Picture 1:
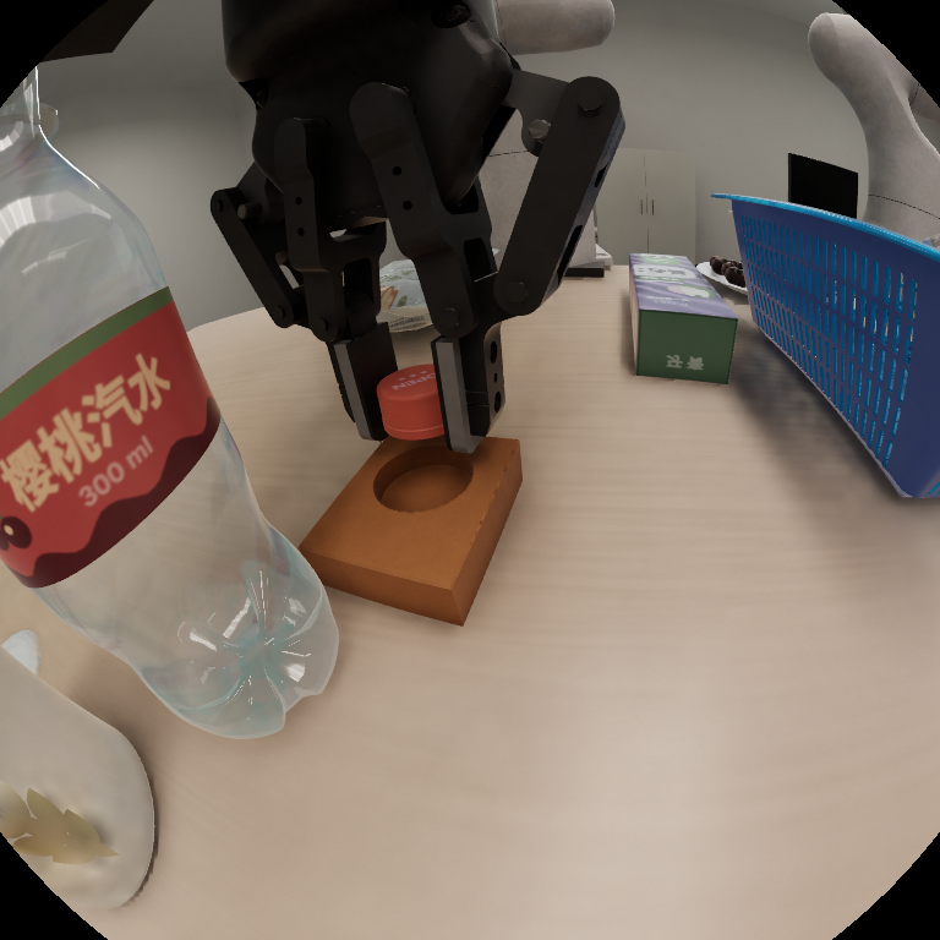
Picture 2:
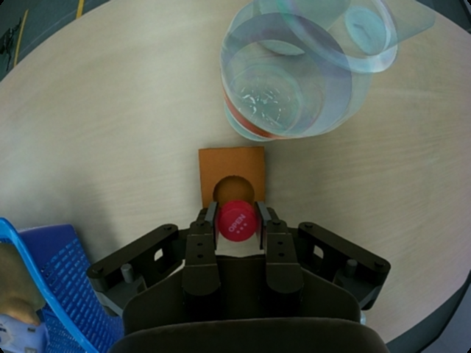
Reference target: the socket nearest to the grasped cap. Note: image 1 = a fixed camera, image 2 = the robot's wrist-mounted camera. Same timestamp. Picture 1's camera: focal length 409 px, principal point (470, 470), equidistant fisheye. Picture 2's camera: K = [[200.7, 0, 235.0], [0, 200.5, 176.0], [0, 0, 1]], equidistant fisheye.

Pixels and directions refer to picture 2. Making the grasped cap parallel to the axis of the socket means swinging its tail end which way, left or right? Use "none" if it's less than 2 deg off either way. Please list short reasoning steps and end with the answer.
Leading end at (237, 217)
10 mm back along its center line: (237, 223)
If it were straight, that would be at (237, 222)
The difference has a component of 0.2 px left
At about 1.37 px/mm, that's 0.2 / 1.37 = 0.1 mm
Its tail end leans asin(0.1 / 10) = 1° that way, so its leading end points right
Answer: none
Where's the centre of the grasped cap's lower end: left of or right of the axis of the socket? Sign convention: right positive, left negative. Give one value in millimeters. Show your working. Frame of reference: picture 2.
Leading end at (237, 217), socket at (233, 196)
Gap along the axis ≈ 14.5 mm
Pushed straight in, it lands at (236, 211)
Its miss has a component of 2.0 px right
Scale that way ≈ 1.19 px/mm
Offset = 2.0 / 1.19 = 1.7 mm
Answer: 1.7
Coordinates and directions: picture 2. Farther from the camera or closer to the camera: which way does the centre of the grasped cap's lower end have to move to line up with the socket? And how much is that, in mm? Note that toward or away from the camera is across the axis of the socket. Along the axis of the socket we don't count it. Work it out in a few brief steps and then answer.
Picture 2: leading end at (237, 217), socket at (233, 196)
Picture 1: leading end at (425, 418), socket at (422, 475)
Let g be the gap along the axis, d the offset away from picture 2's camera, and s the offset to the right in picture 2
s ≈ 1.7 mm
In picture 2 it looks 16.6 mm out along the axis: 0.26 g + 0.96 d - 0.02 s = 16.6
In picture 1 it looks 18.8 mm out along the axis: 0.8 g + 0.5 d + 0.34 s = 18.8
Solving: g = 14.4 mm, d = 13.4 mm
Answer: 13.4 mm closer
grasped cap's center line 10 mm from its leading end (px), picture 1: (420, 391)
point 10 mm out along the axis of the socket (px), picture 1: (415, 452)
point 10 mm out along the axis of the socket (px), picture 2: (233, 199)
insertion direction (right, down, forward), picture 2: [-0.02, -0.17, 0.99]
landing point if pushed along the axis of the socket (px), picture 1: (433, 452)
